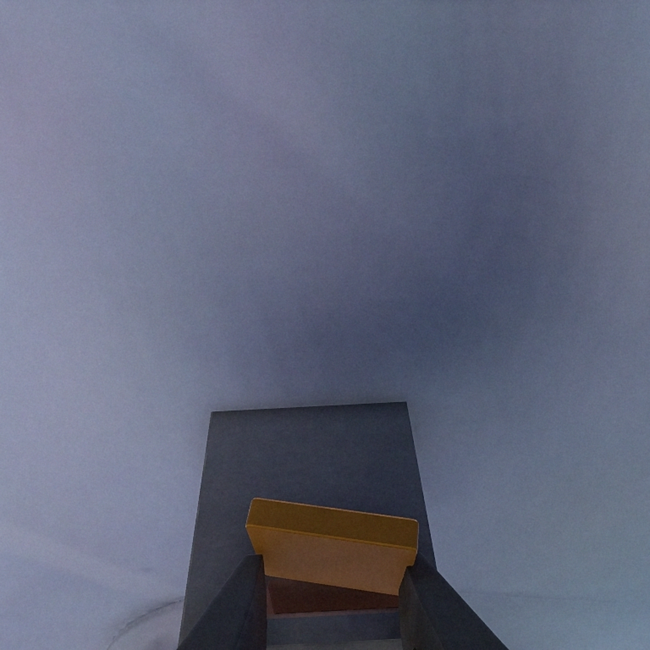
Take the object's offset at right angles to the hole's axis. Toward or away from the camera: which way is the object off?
Toward the camera
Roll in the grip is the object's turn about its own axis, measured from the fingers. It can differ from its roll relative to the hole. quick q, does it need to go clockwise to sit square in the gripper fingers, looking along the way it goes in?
no
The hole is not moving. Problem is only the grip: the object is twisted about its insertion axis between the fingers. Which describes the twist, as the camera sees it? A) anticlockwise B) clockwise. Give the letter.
B
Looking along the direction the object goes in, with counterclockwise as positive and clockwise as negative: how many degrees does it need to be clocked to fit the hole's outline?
11°
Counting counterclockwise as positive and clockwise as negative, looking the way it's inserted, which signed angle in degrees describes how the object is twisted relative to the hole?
-11°
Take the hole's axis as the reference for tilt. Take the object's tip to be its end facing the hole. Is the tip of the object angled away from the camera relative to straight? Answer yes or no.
yes
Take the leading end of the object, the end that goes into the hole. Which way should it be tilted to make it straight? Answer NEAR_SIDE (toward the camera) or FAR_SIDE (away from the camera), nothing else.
NEAR_SIDE
